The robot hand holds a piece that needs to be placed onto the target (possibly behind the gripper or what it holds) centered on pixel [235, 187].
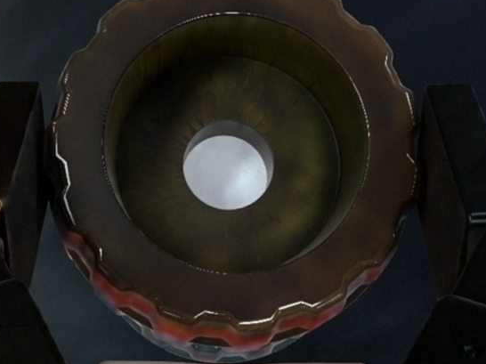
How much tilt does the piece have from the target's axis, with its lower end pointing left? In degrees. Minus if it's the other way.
0
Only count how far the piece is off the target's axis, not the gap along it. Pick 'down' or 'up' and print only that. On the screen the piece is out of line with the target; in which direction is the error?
up
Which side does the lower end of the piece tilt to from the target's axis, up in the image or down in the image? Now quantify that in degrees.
down, 2°
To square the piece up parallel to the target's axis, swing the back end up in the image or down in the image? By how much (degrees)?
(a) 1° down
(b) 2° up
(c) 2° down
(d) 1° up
c
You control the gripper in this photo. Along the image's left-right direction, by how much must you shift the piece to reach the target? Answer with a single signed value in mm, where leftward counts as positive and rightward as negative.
-2 mm
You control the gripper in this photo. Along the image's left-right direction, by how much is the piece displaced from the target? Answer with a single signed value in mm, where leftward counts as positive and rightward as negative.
+2 mm
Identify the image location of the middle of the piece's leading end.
(224, 178)
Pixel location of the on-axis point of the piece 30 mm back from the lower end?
(235, 142)
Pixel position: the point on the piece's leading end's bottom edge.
(225, 353)
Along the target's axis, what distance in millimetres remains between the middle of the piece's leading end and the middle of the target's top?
Hard to tell from nearly end-on: roughly 0 to 16 mm. A side view would help.
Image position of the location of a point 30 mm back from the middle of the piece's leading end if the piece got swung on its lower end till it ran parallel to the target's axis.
(236, 148)
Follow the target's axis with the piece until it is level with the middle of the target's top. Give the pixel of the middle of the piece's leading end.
(222, 183)
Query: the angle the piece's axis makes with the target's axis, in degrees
2°
